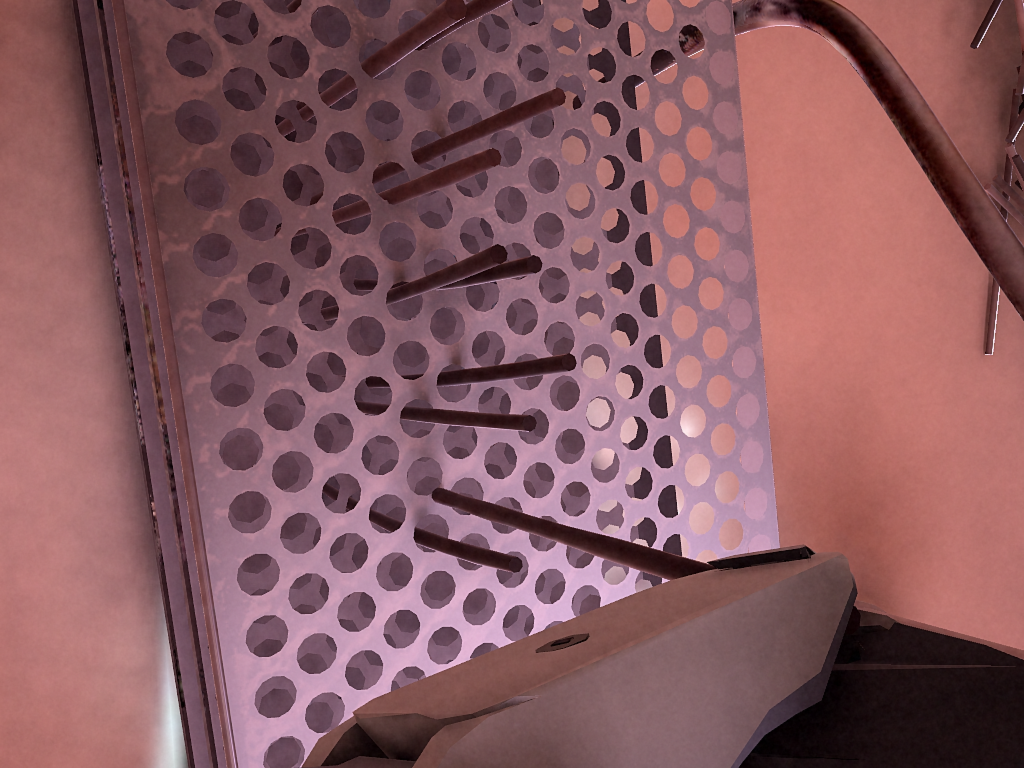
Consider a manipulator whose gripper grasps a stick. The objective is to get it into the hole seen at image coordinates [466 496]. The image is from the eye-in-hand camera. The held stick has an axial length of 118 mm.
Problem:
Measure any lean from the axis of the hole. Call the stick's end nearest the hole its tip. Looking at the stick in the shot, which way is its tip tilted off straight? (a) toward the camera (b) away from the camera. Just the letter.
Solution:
b
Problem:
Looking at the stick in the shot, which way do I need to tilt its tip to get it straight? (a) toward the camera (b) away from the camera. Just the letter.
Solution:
a
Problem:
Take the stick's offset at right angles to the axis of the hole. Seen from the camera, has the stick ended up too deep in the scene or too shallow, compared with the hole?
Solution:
Too shallow
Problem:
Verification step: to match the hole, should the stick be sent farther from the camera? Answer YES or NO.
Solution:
YES
